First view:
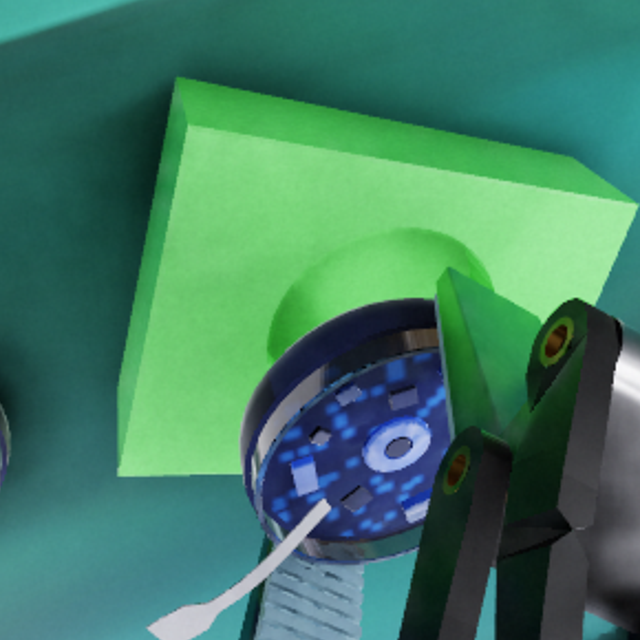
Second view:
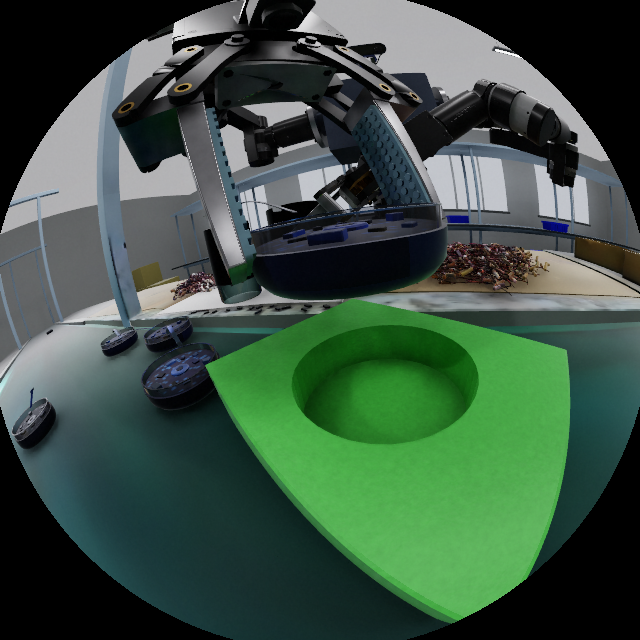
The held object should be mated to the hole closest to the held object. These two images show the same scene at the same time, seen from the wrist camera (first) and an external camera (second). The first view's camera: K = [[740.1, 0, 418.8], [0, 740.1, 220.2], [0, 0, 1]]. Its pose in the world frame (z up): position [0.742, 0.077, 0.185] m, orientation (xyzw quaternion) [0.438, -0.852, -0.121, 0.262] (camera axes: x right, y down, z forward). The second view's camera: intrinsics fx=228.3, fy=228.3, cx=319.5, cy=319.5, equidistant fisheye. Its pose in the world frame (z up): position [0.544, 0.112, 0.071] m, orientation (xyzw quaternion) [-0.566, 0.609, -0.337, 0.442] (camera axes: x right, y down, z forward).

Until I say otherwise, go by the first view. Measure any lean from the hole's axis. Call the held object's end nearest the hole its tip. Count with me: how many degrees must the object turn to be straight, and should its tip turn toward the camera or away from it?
5 degrees, away from the camera.

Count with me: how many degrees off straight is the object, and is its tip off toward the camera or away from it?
5 degrees, toward the camera.

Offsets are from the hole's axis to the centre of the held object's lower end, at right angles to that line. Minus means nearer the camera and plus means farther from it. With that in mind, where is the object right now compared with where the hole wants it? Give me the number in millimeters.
-11.6 mm

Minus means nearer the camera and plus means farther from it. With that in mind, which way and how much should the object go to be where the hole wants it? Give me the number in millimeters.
+11.6 mm
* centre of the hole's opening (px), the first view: [387, 334]
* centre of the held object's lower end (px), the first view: [376, 398]
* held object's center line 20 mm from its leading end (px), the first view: [405, 463]
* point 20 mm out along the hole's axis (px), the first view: [410, 377]
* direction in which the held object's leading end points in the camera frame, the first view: [-0.35, -0.51, 0.79]
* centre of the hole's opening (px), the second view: [385, 365]
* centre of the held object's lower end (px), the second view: [351, 268]
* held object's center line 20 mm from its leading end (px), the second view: [342, 212]
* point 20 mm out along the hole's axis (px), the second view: [383, 314]
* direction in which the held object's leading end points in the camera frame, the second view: [0.19, 0.87, 0.45]
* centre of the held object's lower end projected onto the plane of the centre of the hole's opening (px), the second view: [360, 349]
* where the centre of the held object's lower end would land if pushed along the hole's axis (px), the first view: [340, 321]
